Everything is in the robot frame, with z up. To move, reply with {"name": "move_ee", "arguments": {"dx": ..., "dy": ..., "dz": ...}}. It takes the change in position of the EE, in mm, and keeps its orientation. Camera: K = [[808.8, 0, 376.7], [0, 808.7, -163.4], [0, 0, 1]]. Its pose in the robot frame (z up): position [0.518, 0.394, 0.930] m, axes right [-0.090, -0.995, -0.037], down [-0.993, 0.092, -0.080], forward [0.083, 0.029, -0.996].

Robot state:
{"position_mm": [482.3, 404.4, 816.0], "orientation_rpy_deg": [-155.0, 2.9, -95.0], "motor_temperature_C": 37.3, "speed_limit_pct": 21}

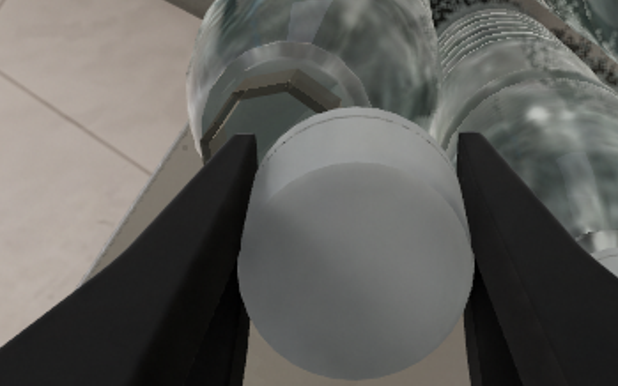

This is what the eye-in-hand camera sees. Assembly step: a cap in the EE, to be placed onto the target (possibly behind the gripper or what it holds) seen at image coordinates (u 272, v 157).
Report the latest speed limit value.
21%
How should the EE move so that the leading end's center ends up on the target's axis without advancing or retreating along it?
{"name": "move_ee", "arguments": {"dx": 2.8, "dy": 13.6, "dz": 0.0}}
